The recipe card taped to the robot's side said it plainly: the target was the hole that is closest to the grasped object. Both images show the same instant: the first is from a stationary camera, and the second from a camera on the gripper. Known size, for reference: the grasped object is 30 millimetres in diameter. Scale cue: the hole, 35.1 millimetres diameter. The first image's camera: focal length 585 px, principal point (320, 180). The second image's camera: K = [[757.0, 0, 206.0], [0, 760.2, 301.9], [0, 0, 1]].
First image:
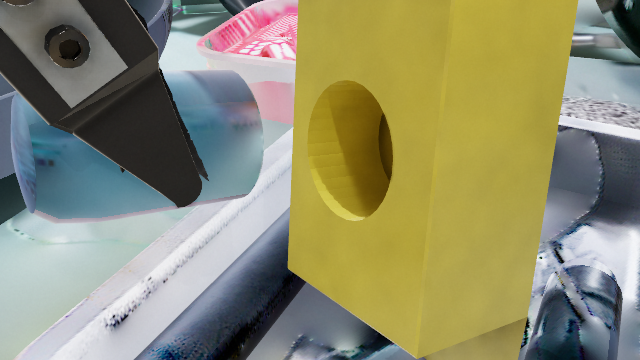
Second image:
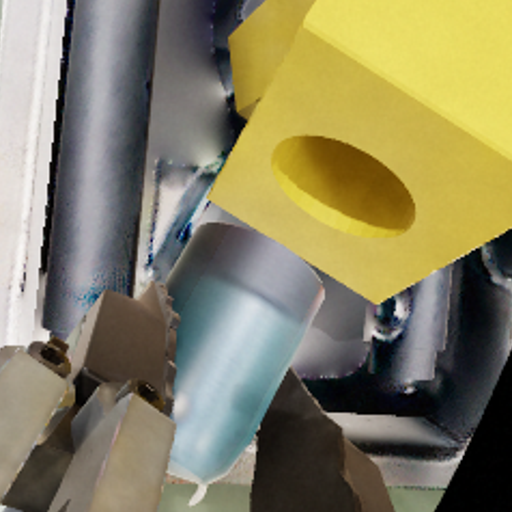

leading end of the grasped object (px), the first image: (232, 134)
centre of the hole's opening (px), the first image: (346, 151)
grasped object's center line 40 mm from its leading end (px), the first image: (48, 152)
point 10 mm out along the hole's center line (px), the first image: (312, 154)
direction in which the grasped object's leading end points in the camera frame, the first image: [0.81, -0.13, 0.57]
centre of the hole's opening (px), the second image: (340, 189)
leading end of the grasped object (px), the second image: (259, 263)
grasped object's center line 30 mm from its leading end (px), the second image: (190, 390)
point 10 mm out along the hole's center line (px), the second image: (321, 225)
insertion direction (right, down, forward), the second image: [0.48, -0.82, 0.31]
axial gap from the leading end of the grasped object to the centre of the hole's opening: 27.4 mm
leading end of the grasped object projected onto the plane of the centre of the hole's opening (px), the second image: (317, 162)
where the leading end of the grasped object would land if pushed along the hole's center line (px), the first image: (328, 127)
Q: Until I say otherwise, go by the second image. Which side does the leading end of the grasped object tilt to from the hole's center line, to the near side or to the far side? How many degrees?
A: near side, 1 degree
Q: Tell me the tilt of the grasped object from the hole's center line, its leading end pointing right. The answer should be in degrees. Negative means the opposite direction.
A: -1
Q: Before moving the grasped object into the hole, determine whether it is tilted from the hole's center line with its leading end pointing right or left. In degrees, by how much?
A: left, 1 degree
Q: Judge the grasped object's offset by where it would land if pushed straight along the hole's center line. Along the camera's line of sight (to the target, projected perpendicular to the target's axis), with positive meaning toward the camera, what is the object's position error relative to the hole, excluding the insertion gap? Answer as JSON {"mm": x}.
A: {"mm": 5.5}
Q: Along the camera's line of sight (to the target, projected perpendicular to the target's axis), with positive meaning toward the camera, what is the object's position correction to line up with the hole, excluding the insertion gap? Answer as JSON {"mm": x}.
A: {"mm": -5.5}
